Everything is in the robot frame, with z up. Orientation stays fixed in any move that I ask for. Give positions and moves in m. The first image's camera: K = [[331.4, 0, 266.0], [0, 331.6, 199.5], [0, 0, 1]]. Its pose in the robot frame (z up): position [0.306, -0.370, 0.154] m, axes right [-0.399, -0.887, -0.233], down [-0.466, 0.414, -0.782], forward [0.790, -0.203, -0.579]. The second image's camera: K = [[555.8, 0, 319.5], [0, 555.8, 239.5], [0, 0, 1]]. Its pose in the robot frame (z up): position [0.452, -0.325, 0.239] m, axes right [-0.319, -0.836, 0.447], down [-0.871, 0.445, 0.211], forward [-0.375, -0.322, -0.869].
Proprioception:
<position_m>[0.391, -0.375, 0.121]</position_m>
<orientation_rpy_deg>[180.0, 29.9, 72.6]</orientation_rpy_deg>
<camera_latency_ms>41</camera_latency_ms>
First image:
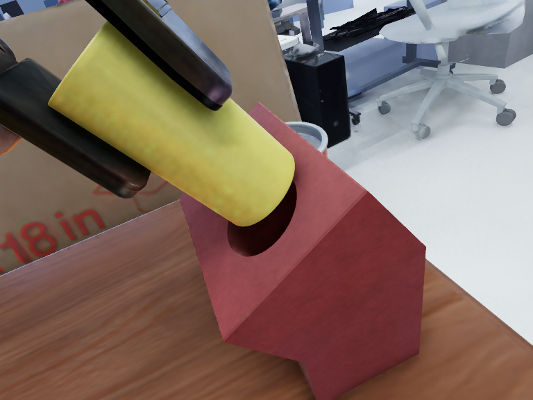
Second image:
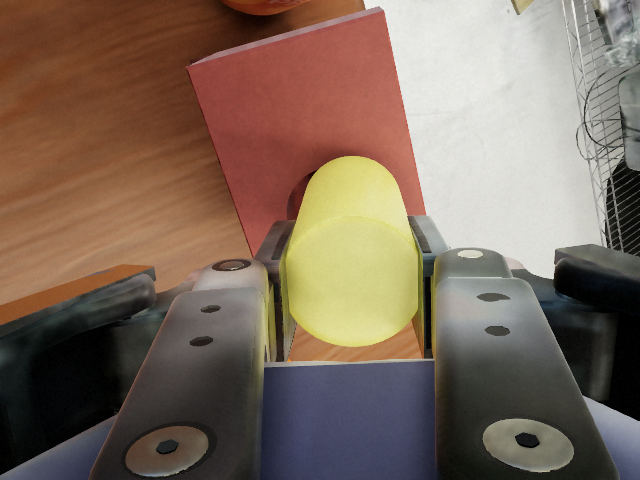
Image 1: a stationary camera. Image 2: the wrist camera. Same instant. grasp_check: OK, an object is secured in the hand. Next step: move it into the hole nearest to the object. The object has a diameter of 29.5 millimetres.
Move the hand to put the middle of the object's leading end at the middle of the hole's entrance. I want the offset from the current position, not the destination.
[-0.003, 0.004, -0.007]
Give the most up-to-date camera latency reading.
41 ms
